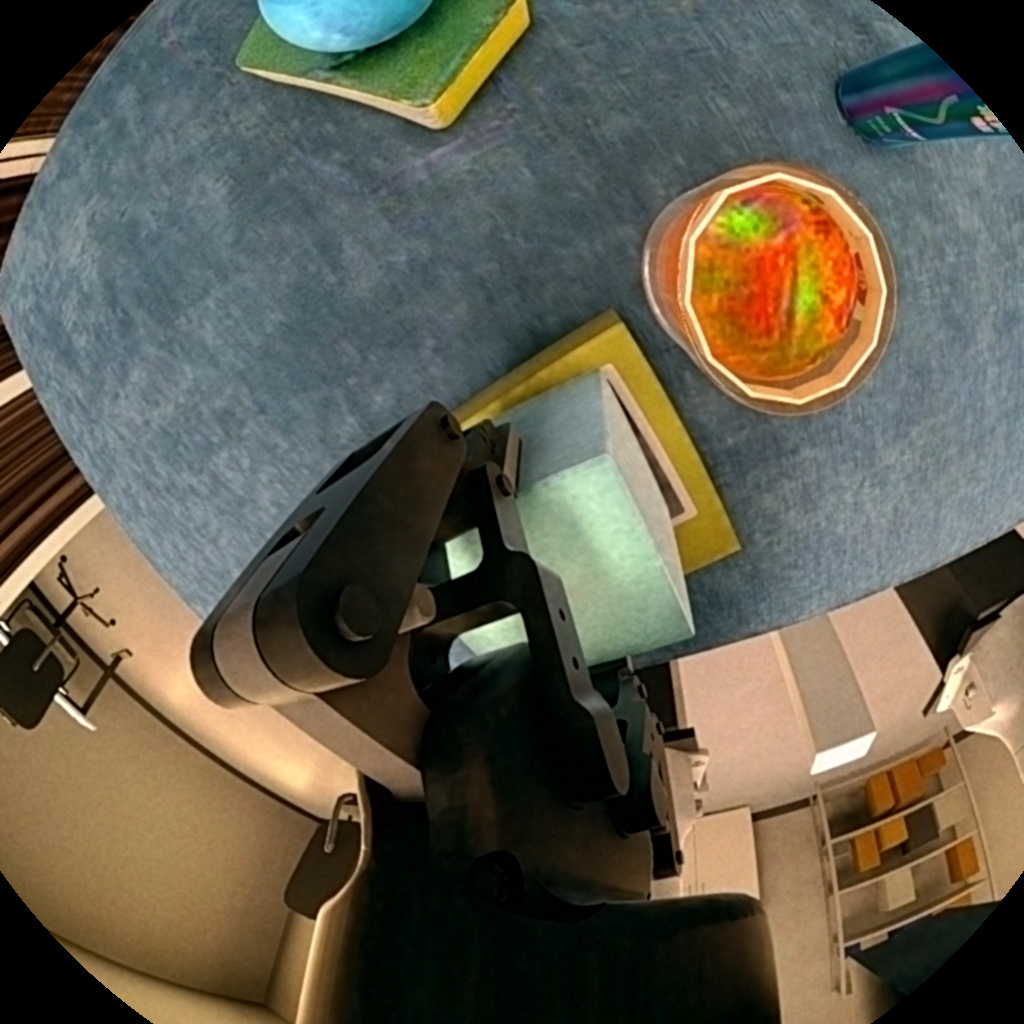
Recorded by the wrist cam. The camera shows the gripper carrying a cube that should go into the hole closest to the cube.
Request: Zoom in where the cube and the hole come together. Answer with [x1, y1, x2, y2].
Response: [380, 250, 810, 680]
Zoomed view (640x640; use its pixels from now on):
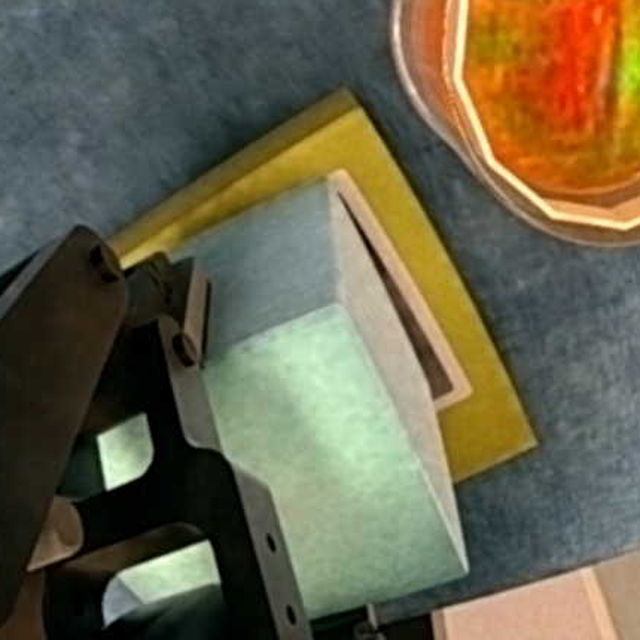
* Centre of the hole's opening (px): (290, 356)
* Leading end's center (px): (265, 336)
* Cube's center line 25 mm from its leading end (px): (261, 387)
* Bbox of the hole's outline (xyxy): [113, 186, 456, 484]
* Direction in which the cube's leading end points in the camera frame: [0.13, -0.58, 0.81]
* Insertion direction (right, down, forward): [0.12, -0.57, 0.81]
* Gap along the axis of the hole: 1.6 mm
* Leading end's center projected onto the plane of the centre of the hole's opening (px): (265, 333)

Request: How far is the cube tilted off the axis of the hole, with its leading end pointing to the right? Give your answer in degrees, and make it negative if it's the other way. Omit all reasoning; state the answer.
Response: 1

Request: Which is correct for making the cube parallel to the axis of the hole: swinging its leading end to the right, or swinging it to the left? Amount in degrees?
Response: Left, 1°

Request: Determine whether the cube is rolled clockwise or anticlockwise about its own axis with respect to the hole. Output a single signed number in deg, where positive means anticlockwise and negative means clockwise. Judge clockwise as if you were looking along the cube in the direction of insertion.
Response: -5

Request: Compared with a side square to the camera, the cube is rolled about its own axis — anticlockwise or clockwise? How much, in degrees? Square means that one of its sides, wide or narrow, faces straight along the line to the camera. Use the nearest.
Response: Anticlockwise, 32°

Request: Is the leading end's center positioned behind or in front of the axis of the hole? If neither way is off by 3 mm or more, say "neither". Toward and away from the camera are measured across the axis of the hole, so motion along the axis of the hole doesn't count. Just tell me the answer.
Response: In front

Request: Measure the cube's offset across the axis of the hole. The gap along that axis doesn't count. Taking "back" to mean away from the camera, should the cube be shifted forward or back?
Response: back
